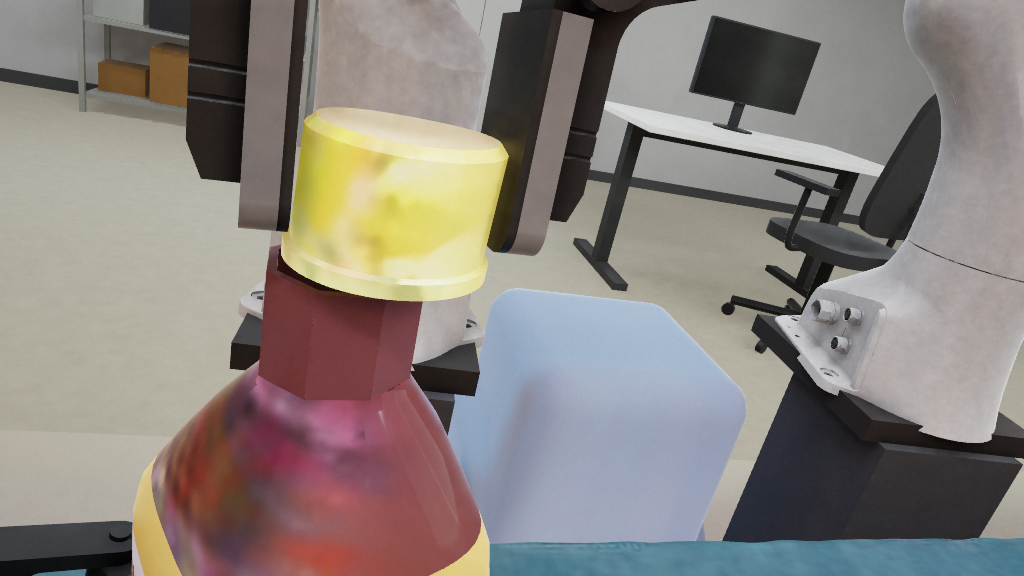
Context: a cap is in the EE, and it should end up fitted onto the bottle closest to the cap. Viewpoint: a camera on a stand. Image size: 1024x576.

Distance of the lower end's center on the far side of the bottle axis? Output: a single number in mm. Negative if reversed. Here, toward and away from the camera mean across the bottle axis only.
-5.0
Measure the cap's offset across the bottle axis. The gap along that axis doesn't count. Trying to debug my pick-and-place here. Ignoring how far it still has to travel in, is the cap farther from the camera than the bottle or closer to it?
Closer
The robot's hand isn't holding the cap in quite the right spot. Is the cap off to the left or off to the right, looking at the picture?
It's off to the right.
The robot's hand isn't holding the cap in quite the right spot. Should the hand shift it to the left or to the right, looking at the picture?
It should shift it to the left.
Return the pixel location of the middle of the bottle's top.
(347, 264)
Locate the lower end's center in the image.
(385, 263)
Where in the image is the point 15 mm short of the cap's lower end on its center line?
(400, 175)
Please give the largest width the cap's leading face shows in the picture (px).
205
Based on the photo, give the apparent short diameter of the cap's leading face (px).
70
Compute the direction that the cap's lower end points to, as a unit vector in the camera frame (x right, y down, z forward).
[-0.22, 0.91, 0.35]
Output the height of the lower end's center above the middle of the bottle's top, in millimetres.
3.3
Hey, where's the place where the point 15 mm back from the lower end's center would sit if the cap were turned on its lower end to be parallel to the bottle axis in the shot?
(399, 175)
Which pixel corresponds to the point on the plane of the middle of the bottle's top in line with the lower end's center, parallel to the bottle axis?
(383, 281)
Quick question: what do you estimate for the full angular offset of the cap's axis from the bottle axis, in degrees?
1.0
